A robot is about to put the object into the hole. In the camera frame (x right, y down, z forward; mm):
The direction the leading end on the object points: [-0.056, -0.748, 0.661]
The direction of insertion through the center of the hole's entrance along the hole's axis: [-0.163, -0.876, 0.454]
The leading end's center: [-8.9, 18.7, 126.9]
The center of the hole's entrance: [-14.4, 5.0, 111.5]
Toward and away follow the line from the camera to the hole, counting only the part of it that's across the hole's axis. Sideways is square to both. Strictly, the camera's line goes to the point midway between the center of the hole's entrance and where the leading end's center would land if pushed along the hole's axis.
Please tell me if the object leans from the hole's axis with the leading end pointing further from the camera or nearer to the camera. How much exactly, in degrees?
further, 14°

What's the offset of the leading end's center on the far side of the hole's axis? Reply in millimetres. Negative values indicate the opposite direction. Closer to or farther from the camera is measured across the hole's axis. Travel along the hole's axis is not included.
20

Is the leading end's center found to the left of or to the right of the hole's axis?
right

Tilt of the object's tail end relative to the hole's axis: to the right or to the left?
left
